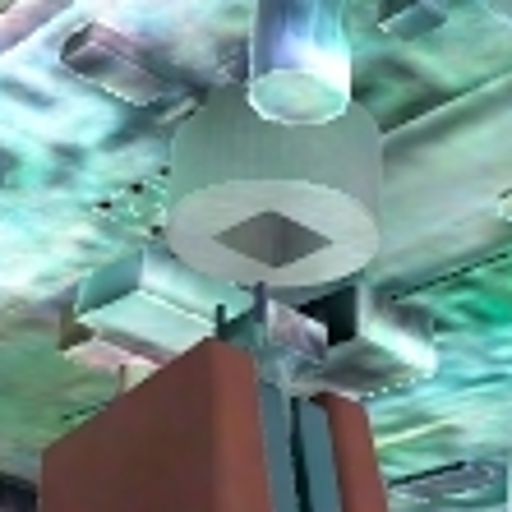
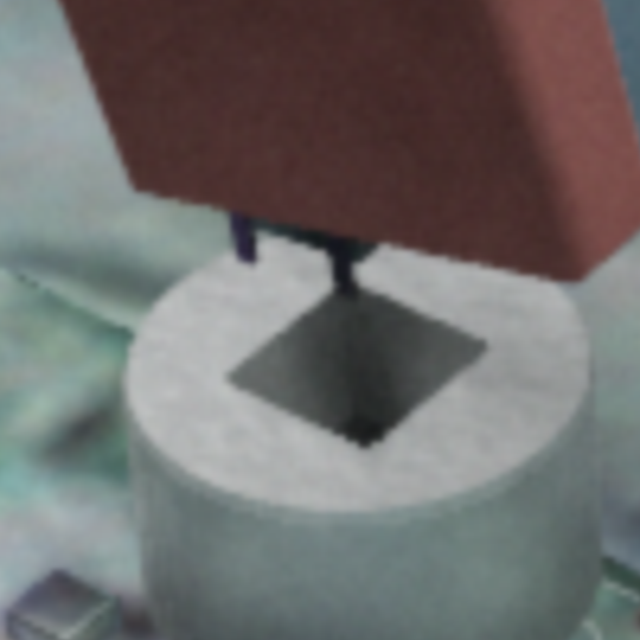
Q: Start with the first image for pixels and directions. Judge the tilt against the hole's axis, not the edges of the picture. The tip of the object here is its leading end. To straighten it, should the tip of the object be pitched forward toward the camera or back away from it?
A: The tip should be pitched forward toward the camera.

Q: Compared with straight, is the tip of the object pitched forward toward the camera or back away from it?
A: The tip is pitched back away from the camera.
